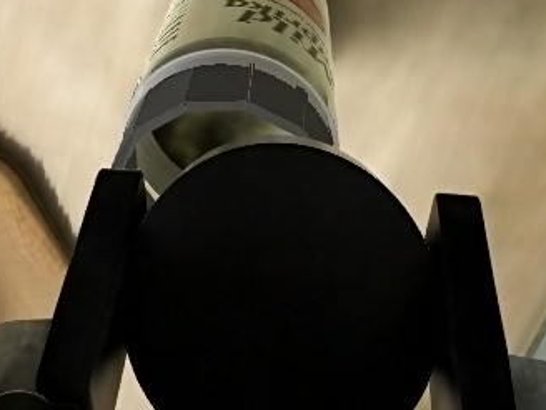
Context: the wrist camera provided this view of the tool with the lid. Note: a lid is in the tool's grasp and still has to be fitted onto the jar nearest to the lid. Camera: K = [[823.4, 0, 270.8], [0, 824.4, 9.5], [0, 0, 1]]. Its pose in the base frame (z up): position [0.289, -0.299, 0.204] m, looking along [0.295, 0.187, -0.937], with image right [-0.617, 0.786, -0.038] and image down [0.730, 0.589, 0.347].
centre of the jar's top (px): (221, 203)
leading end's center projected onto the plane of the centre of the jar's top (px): (282, 227)
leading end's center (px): (280, 278)

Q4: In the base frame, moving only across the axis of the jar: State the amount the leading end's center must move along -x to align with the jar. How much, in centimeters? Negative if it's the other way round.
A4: -0.32
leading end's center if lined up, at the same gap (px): (213, 252)

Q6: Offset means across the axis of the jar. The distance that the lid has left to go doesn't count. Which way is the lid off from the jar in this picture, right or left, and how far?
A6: Right, 12.0 mm

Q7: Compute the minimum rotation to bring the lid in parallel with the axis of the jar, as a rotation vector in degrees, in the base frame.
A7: [-15, 22, 0]

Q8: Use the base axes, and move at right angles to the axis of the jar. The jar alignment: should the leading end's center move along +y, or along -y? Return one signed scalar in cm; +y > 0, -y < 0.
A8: -1.23

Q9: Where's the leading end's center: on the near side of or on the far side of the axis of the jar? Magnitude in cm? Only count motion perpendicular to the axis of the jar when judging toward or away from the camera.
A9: far side, 0.39 cm

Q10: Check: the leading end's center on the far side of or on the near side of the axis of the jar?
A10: far side
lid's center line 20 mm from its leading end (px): (281, 306)

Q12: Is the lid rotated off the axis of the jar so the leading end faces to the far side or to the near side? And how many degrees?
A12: far side, 27°

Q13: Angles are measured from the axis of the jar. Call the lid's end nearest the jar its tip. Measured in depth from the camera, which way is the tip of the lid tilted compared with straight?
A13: Away from the camera
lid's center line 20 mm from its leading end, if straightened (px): (276, 365)
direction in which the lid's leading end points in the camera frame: [0.00, 0.11, 0.99]

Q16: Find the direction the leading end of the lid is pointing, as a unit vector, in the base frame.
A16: [0.37, 0.25, -0.89]

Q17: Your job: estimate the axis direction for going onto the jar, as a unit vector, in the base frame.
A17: [0.00, 0.00, -1.00]
